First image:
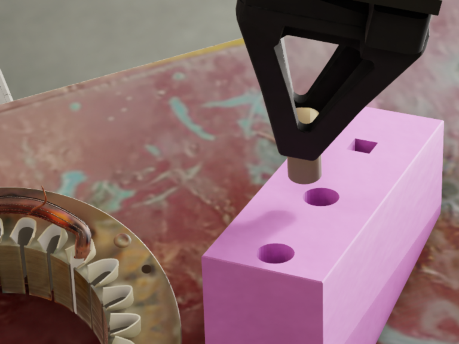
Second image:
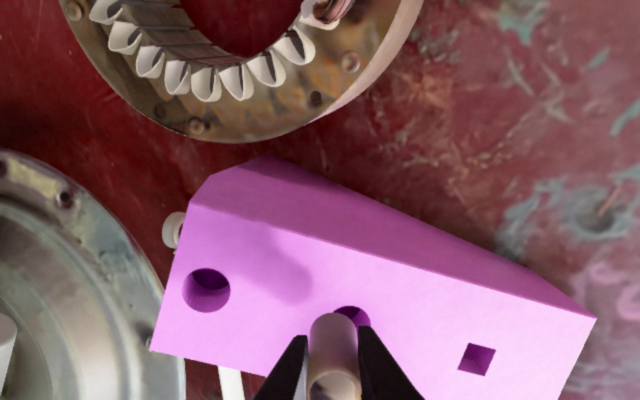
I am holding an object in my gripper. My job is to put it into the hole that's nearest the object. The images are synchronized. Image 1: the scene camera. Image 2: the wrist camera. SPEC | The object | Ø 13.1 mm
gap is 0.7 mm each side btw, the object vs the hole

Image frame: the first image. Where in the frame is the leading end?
(304, 174)

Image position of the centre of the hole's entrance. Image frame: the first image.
(320, 196)

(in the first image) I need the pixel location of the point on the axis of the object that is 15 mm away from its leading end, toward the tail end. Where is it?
(303, 142)

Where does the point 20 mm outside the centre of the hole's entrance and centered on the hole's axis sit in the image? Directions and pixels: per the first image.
(320, 152)

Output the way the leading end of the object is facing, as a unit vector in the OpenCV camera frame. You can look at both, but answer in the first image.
[0.05, 0.81, 0.58]

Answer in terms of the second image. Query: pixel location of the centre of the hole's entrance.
(348, 326)

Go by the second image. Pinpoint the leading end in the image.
(333, 333)

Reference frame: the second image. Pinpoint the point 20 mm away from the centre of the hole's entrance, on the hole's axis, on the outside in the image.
(359, 364)

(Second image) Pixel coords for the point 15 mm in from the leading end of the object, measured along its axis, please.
(333, 364)

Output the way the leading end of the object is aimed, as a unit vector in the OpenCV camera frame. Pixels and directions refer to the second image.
[0.02, -0.23, 0.97]

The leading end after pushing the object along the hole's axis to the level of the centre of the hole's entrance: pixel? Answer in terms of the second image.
(328, 311)

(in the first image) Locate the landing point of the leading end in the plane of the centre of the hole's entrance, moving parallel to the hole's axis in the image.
(305, 204)

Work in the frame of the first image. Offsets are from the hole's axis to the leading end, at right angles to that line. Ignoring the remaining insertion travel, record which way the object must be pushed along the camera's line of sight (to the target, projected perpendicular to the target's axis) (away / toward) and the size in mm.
Away, 5.9 mm

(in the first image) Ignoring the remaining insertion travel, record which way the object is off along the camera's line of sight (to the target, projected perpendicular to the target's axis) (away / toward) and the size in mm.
Toward, 5.9 mm

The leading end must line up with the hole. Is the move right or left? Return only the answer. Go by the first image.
right

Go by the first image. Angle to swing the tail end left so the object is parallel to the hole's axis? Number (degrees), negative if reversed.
-1

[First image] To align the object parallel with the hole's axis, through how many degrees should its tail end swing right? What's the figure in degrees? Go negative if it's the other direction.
1

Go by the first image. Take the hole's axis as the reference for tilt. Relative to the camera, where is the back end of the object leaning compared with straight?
Toward the camera

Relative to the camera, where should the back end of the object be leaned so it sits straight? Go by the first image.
Away from the camera
